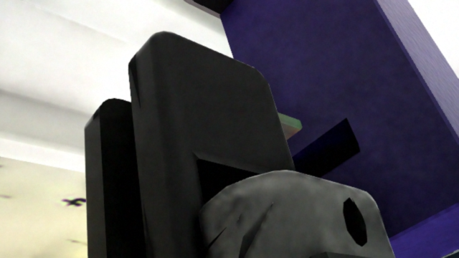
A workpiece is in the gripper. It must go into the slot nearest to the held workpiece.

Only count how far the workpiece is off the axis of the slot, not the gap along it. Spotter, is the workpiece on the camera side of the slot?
No
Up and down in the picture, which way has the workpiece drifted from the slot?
Up
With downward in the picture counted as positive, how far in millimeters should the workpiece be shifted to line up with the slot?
+0.8 mm
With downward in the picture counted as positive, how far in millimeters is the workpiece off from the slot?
-0.8 mm
